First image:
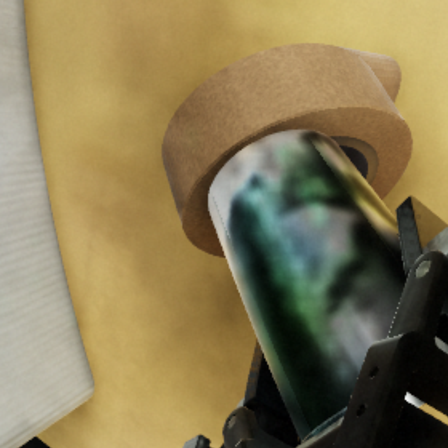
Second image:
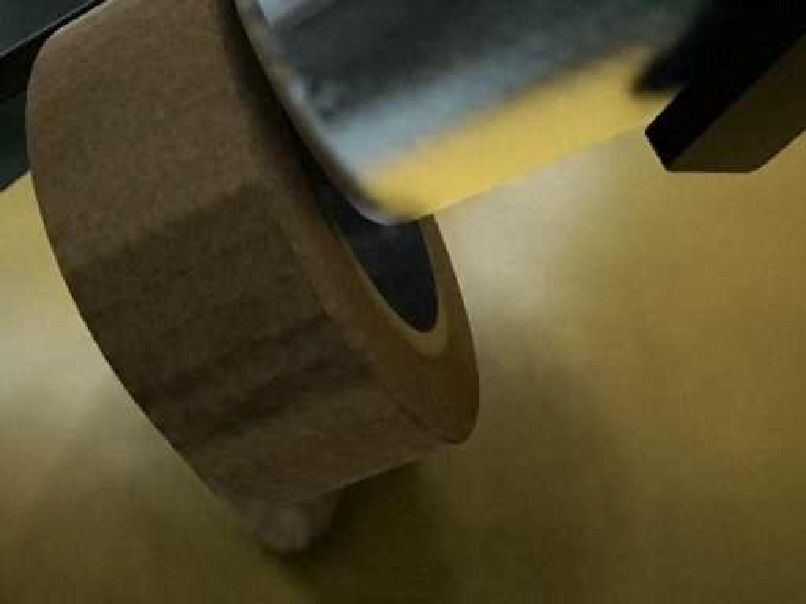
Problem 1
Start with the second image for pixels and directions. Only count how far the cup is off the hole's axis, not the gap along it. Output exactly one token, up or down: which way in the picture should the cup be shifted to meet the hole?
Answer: down
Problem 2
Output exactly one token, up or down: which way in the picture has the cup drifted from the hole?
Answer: up
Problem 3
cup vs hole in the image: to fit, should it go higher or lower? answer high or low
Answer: low
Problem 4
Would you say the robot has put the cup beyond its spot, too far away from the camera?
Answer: No
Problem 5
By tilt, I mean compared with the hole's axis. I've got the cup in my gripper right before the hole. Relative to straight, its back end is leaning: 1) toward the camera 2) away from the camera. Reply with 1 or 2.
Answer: 2
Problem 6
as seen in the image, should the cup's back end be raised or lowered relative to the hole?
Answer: it should be lowered.
